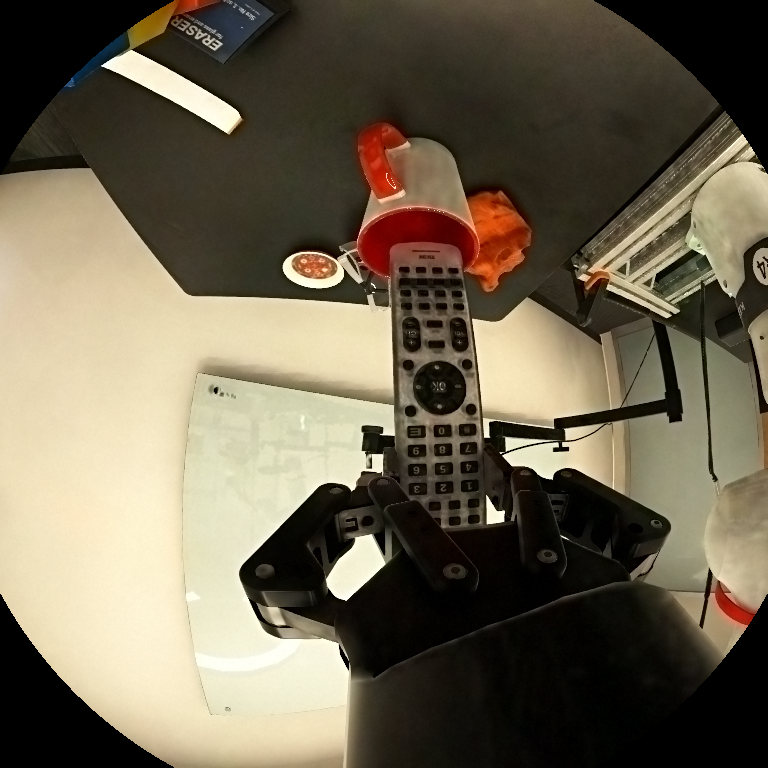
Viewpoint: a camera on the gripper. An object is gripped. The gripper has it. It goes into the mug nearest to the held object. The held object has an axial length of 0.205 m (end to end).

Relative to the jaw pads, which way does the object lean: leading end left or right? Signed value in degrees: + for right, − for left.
0

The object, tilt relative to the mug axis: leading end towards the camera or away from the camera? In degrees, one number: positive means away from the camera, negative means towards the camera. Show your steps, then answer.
If it were straight, the object would be seen about 50° from end-on
It's seen about 50° from end-on
Its tail end leans 50 - 50 = 0°
Answer: 0

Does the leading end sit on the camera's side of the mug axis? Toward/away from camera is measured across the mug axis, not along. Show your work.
Leading end at [423, 247], mug at [418, 251]
Gap along the axis ≈ 5.6 mm
Pushed straight in, it lands at [423, 241]
Its miss has a component of 10.8 px towards the camera
Scale that way ≈ 0.88 px/mm
Offset = 10.8 / 0.88 = 12.3 mm
Answer: Yes

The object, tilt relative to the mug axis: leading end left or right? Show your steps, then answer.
Leading end at [423, 247]
50 mm back along its center line: [429, 309]
If it were straight, that would be at [423, 309]
The difference has a component of 6.4 px right
At about 1.63 px/mm, that's 6.4 / 1.63 = 3.9 mm
Its tail end leans asin(3.9 / 50) = 4° that way, so its leading end points left
Answer: Left

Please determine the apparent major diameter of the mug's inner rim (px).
115 px

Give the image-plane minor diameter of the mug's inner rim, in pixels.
71 px

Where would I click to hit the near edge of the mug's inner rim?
[417, 210]

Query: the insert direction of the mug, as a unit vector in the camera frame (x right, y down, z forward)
[0.06, -0.97, 0.24]

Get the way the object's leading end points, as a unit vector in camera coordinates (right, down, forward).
[-0.02, -0.97, 0.25]
